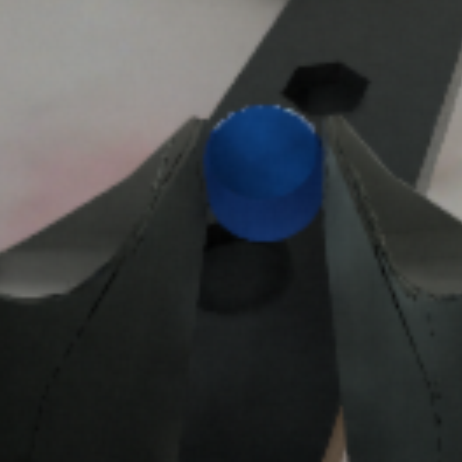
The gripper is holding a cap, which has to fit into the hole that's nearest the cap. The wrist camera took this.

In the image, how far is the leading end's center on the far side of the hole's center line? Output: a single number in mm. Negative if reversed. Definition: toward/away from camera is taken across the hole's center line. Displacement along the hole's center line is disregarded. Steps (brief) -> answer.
Leading end at (265, 186), hole at (233, 263)
Gap along the axis ≈ 24.3 mm
Pushed straight in, it lands at (273, 273)
Its miss has a component of 15.8 px nearer to the camera
Scale that way ≈ 4.04 px/mm
Offset = 15.8 / 4.04 = 3.9 mm
Answer: -3.9

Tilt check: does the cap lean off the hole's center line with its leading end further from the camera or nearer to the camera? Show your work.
If it were straight, the cap would be seen about 45° from end-on
It's seen about 29° from end-on
Its rear end leans 45 - 29 = 16° nearer to the camera, so its leading end points further from the camera
Answer: further

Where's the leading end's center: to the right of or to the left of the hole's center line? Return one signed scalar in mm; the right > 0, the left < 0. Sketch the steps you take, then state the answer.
Leading end at (265, 186), hole at (233, 263)
Gap along the axis ≈ 24.3 mm
Pushed straight in, it lands at (273, 273)
Its miss has a component of 39.5 px to the right
Scale that way ≈ 4.98 px/mm
Offset = 39.5 / 4.98 = 7.9 mm
Answer: +7.9
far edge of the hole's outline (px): (229, 219)
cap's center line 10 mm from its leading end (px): (263, 158)
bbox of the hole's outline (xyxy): [174, 218, 291, 314]
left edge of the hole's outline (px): (174, 271)
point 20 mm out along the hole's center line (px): (223, 193)
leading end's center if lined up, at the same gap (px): (221, 177)
